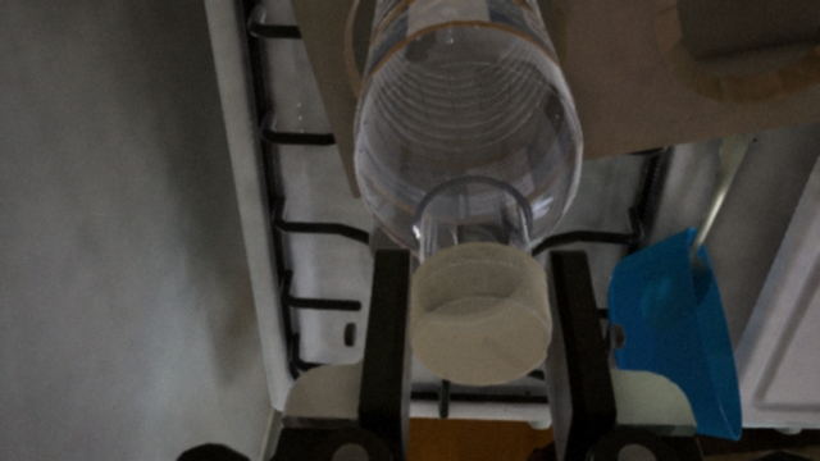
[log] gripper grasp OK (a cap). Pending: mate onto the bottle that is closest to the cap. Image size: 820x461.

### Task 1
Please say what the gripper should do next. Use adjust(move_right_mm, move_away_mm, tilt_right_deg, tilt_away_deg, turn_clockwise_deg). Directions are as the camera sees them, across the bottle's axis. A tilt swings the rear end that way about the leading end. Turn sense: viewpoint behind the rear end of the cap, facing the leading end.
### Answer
adjust(-0.1, 4.1, 1, -5, 0)

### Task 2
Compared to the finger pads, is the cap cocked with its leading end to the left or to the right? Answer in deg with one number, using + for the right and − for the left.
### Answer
0
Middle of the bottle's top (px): x=474, y=256
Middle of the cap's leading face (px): x=478, y=292
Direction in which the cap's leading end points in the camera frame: [0.03, -0.66, 0.75]
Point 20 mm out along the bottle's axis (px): x=480, y=318
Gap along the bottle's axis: 17 mm
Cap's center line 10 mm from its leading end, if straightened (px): x=481, y=328
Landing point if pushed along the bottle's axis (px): x=474, y=241
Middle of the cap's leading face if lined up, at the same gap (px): x=479, y=308
